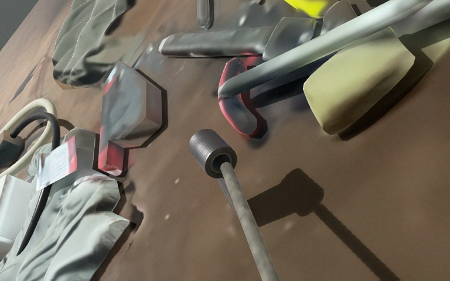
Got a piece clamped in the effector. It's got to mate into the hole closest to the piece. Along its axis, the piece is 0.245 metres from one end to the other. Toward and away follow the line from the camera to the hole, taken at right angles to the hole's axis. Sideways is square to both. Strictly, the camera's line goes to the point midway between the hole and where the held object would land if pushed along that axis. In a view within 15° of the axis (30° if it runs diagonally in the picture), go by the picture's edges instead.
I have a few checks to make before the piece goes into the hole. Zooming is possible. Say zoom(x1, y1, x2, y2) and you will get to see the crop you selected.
zoom(190, 110, 290, 210)
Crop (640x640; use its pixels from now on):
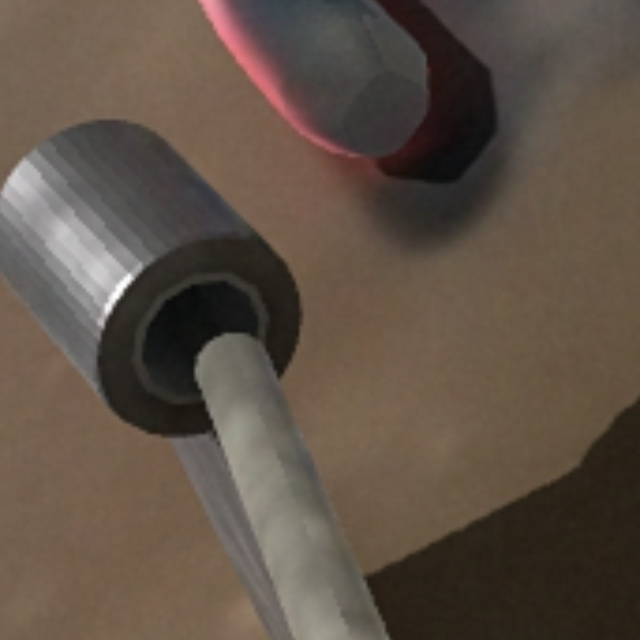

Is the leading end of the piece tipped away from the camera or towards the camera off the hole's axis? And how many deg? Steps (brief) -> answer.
Leading end at [232, 367]
30 mm back along its center line: [313, 567]
If it were straight, that would be at [439, 594]
The difference has a component of 90.0 px towards the camera
At about 12.19 px/mm, that's 90.0 / 12.19 = 7.4 mm
Its tail end leans asin(7.4 / 30) = 14° that way, so its leading end points away from the camera
Final answer: 14 degrees away

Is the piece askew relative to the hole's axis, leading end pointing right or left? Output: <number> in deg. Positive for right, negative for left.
9
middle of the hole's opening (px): [200, 338]
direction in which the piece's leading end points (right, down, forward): [-0.16, -0.36, 0.92]
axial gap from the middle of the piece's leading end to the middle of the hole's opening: 4.7 mm
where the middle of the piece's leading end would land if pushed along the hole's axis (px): [203, 335]
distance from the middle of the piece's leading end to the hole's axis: 0.3 mm
